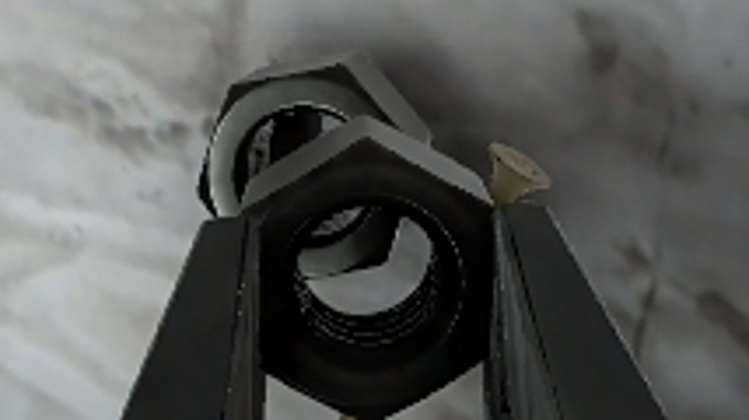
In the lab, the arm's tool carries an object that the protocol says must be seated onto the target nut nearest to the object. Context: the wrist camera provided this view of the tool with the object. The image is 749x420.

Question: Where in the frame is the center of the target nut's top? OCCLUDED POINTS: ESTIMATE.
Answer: (304, 177)
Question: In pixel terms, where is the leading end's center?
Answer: (364, 241)
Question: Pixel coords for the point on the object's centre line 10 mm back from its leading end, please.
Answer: (367, 279)
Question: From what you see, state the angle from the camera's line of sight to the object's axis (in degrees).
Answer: 17
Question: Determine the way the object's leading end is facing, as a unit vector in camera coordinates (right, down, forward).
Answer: [-0.02, -0.08, 1.00]
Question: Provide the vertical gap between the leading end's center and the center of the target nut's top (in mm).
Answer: 10
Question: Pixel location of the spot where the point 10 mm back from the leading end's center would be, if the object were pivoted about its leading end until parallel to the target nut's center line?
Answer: (346, 278)
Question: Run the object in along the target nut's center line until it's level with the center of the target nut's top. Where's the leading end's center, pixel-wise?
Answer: (378, 212)
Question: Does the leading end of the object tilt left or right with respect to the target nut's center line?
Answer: left
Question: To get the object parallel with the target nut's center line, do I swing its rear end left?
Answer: yes
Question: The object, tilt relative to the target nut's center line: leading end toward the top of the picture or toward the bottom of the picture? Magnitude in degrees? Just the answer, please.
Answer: 0°
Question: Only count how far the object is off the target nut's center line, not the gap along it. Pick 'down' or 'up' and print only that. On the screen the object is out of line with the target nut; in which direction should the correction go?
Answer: up
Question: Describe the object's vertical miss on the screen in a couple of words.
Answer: Too far down
